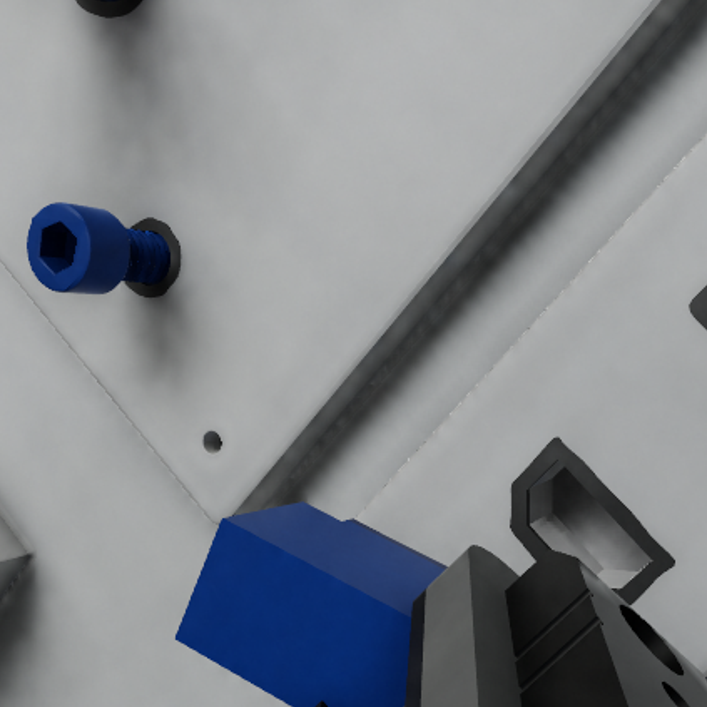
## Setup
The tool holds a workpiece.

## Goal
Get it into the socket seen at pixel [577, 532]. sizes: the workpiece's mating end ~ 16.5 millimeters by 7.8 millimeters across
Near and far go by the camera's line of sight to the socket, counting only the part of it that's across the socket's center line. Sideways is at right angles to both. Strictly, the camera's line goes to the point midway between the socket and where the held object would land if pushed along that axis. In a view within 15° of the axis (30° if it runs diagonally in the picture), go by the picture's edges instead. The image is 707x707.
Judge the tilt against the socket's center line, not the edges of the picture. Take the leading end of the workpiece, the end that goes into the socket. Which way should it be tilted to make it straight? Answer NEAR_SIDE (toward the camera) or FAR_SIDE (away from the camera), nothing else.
NEAR_SIDE
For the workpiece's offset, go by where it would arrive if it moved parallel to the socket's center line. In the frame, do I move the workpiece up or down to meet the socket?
down
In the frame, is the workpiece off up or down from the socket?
up
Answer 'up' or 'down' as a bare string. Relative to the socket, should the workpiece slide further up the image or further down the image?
down
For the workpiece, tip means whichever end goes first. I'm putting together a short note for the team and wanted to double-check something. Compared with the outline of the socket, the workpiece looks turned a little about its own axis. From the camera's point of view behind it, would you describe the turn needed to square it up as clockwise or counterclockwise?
Clockwise
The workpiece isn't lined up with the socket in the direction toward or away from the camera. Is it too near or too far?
Too far
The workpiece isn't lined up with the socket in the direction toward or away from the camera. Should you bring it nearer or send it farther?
Nearer
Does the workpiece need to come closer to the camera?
Yes.
